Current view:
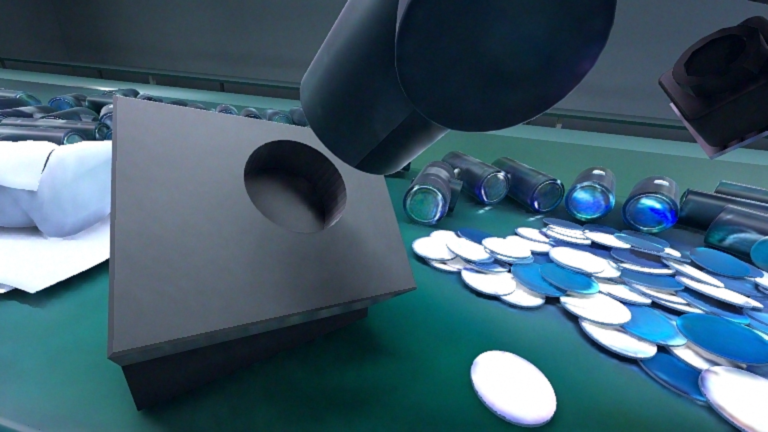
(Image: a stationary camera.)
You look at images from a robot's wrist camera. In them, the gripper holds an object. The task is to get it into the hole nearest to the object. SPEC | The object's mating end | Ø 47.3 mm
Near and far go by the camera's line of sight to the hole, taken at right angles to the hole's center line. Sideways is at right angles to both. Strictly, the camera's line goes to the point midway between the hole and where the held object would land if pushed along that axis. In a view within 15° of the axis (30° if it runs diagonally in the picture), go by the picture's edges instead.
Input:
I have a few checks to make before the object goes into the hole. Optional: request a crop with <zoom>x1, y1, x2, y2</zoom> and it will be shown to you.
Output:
<zoom>150, 0, 520, 370</zoom>
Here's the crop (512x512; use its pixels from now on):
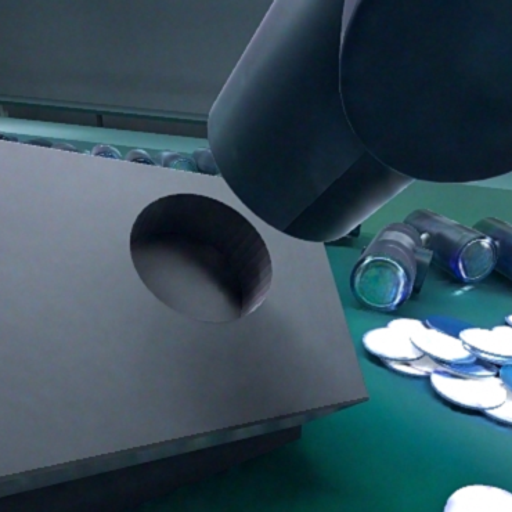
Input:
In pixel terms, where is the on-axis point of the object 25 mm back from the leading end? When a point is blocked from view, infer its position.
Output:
[347, 101]
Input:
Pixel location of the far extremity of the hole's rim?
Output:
[239, 212]
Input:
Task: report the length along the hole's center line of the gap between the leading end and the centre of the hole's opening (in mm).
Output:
45
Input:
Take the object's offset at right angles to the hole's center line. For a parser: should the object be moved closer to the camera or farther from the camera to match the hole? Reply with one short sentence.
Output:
It should be moved closer to the camera.
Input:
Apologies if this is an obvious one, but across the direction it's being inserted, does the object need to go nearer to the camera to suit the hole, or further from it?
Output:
nearer
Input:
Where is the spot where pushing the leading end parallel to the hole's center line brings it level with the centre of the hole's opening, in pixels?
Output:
[224, 249]
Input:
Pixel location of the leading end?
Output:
[288, 167]
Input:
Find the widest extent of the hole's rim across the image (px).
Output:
151
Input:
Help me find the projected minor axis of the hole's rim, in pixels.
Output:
118
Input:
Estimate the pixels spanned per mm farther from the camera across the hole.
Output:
2.4
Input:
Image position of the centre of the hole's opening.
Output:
[207, 254]
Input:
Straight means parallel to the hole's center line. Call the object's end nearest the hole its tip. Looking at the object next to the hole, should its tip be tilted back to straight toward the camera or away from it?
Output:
Its tip should be tilted back away from the camera.
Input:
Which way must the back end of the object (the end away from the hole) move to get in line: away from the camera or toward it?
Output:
Toward it
